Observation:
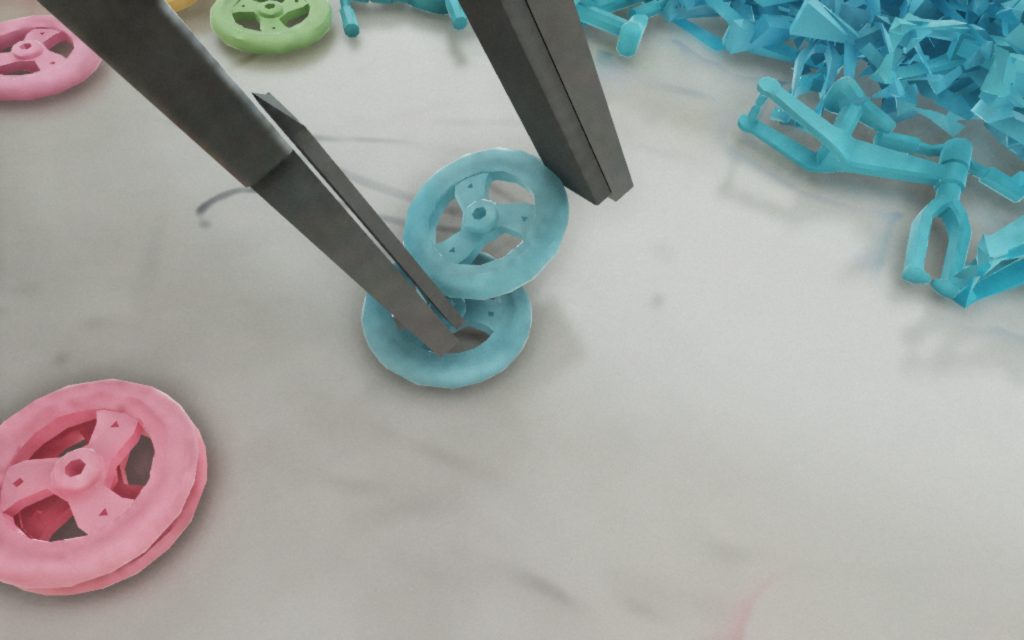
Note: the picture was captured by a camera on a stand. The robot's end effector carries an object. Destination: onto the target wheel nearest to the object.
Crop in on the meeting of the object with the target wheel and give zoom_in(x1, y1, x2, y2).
zoom_in(260, 0, 700, 440)
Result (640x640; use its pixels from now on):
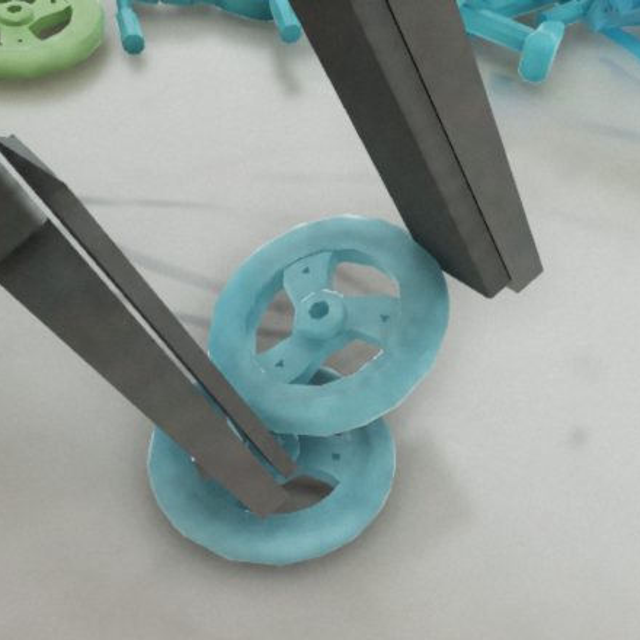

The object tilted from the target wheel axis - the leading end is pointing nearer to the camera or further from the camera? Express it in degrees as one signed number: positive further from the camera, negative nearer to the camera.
9

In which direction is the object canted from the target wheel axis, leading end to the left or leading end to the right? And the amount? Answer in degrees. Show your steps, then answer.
Leading end at (332, 332)
10 mm back along its center line: (305, 285)
If it were straight, that would be at (335, 272)
The difference has a component of 30.3 px to the left
At about 8.69 px/mm, that's 30.3 / 8.69 = 3.5 mm
Its rear end leans asin(3.5 / 10) = 20° that way, so its leading end points to the right
Answer: right, 20°

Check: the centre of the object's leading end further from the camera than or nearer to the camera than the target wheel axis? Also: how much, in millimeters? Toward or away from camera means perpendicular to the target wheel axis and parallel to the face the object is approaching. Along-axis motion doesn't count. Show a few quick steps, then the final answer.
Leading end at (332, 332), target wheel at (272, 442)
Gap along the axis ≈ 7.5 mm
Pushed straight on, it lands at (330, 373)
Its miss has a component of 70.7 px further from the camera
Scale that way ≈ 6.13 px/mm
Offset = 70.7 / 6.13 = 11.5 mm
Answer: further, 11.5 mm
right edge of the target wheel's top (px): (394, 444)
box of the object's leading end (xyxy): [221, 234, 451, 441]
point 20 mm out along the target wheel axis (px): (268, 328)
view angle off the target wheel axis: 37°
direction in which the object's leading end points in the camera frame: [0.29, 0.43, 0.86]
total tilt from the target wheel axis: 22°
